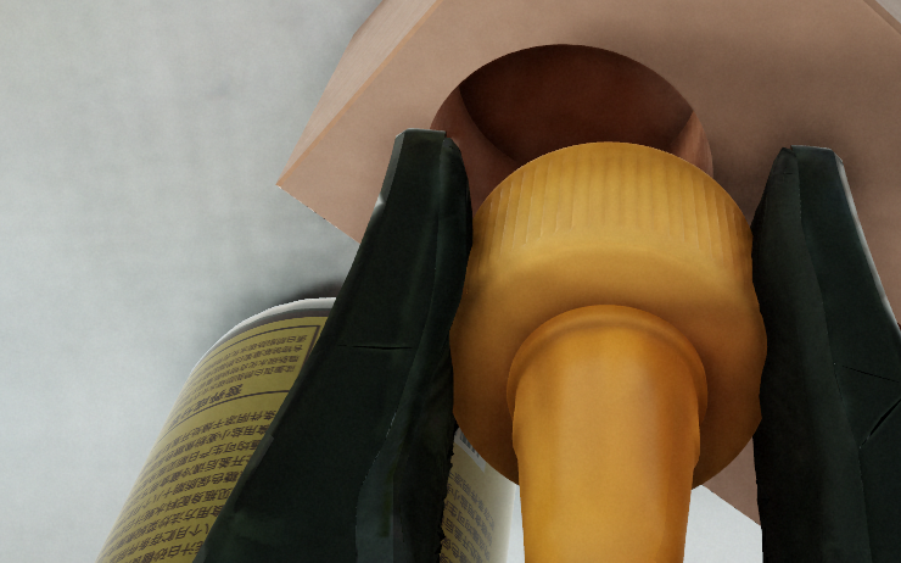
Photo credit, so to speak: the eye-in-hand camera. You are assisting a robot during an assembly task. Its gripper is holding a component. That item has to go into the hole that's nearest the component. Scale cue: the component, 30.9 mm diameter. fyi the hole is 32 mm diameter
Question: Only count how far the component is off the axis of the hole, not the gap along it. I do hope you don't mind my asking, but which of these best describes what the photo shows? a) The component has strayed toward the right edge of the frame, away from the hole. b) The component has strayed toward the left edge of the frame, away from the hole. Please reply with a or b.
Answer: a
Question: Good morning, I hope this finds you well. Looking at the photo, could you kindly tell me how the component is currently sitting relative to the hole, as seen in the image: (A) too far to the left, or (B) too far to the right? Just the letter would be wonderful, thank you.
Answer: B
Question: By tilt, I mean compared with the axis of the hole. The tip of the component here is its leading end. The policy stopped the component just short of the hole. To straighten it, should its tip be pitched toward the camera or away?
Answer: Its tip should be pitched toward the camera.
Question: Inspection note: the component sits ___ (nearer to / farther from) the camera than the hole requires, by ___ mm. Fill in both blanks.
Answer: Farther from, 5 mm
